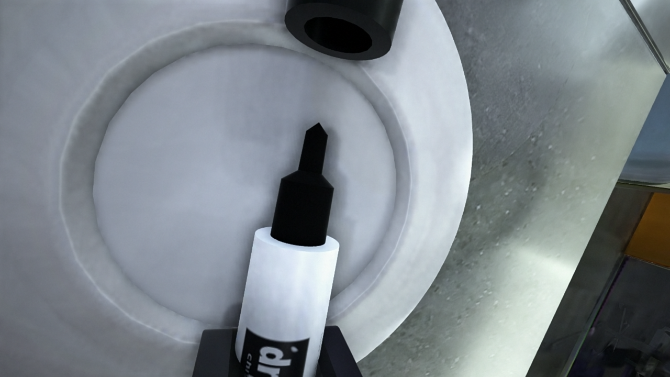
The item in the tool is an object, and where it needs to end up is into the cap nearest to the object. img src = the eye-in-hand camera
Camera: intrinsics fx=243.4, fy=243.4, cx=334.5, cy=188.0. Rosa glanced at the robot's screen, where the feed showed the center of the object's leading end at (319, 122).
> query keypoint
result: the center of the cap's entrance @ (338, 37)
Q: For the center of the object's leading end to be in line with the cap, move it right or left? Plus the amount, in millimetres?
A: right, 0.4 mm
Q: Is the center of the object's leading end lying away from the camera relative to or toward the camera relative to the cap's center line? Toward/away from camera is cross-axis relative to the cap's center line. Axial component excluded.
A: away
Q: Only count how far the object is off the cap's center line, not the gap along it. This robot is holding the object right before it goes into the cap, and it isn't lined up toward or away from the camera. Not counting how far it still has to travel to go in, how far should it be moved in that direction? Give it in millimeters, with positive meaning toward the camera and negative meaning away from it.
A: +4.4 mm
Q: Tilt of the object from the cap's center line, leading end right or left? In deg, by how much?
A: left, 1 degree
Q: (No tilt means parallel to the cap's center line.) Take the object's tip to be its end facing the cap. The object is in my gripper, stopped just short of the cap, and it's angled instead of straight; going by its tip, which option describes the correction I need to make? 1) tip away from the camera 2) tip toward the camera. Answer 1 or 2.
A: 2
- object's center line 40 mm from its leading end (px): (280, 338)
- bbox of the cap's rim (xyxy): [304, 16, 372, 53]
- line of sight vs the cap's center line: 67 degrees
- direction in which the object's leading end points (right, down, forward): [0.18, -0.98, -0.04]
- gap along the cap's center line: 12.5 mm
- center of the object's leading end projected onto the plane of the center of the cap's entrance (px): (333, 48)
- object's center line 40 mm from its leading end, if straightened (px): (279, 322)
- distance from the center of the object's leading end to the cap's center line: 4.4 mm
